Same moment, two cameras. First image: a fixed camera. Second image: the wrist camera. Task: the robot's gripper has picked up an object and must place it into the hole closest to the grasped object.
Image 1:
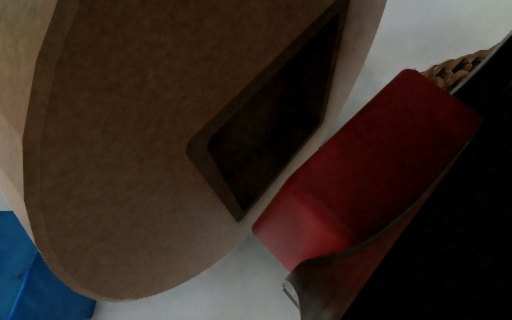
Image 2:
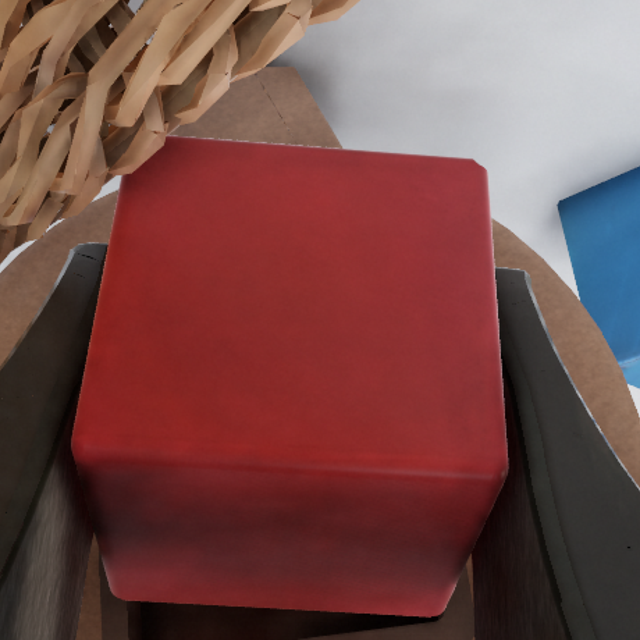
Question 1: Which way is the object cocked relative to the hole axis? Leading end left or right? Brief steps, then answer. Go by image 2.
Leading end at (287, 462)
30 mm back along its center line: (297, 363)
If it were straight, that would be at (279, 407)
The difference has a component of 16.9 px right
At about 7.31 px/mm, that's 16.9 / 7.31 = 2.3 mm
Its rear end leans asin(2.3 / 30) = 4° that way, so its leading end points left
Answer: left
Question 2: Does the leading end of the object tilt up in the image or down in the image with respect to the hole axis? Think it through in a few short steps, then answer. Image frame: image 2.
Leading end at (287, 462)
30 mm back along its center line: (297, 363)
If it were straight, that would be at (279, 407)
The difference has a component of 46.1 px up in the image
At about 6.95 px/mm, that's 46.1 / 6.95 = 6.6 mm
Its rear end leans asin(6.6 / 30) = 13° that way, so its leading end points down in the image
Answer: down
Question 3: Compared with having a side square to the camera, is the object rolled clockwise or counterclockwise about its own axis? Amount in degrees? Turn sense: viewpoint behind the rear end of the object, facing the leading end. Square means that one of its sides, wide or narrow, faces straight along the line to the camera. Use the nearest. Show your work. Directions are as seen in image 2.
Across its leading end, its midline runs from (132, 452) to (439, 472)
Square to the camera, that would run from (133, 448) to (439, 476)
So it's rolled about 2° counterclockwise
Answer: counterclockwise, 2°
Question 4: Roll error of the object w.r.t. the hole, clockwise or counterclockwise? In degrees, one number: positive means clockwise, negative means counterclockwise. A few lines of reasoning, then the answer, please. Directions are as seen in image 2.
Across its leading end, its midline runs from (132, 452) to (439, 472)
Matched to the hole, that would run from (131, 475) to (436, 450)
So it's rolled about 9° clockwise
Answer: +9
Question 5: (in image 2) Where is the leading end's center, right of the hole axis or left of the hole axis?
right
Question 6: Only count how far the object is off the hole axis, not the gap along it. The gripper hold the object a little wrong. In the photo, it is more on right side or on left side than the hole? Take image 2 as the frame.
Right side
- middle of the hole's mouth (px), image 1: (283, 130)
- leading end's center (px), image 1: (316, 158)
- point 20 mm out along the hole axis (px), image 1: (336, 162)
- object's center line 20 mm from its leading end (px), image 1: (368, 206)
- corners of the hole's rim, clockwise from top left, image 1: (204, 143), (341, 8), (319, 124), (243, 212)
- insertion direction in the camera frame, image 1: [-0.76, -0.53, 0.37]
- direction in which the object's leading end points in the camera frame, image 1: [-0.69, -0.69, 0.21]
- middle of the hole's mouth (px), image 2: (274, 482)
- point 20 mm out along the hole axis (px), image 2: (268, 453)
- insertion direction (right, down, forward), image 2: [-0.01, 0.38, 0.92]
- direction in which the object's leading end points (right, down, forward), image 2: [-0.08, 0.57, 0.81]
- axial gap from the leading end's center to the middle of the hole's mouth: 14.8 mm
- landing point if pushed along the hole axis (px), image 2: (290, 483)
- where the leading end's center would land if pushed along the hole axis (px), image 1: (278, 135)
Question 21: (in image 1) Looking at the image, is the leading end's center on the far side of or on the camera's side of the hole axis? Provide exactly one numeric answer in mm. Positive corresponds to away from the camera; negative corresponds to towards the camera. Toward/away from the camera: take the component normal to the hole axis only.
-1.7
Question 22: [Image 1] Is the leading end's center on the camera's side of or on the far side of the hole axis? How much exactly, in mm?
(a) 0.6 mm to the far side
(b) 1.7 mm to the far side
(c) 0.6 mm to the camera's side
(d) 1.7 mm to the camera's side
d
